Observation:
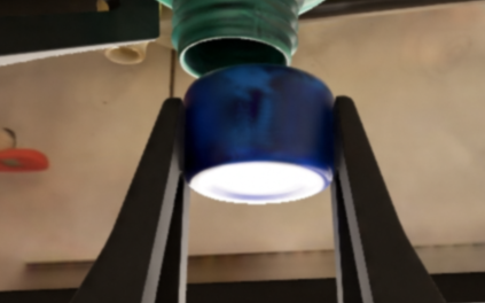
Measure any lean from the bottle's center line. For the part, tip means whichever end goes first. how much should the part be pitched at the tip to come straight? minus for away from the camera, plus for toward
+5°

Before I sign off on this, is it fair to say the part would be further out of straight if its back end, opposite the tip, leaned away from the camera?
No

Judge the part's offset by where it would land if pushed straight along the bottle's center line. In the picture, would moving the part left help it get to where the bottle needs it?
Yes

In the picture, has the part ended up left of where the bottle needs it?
No
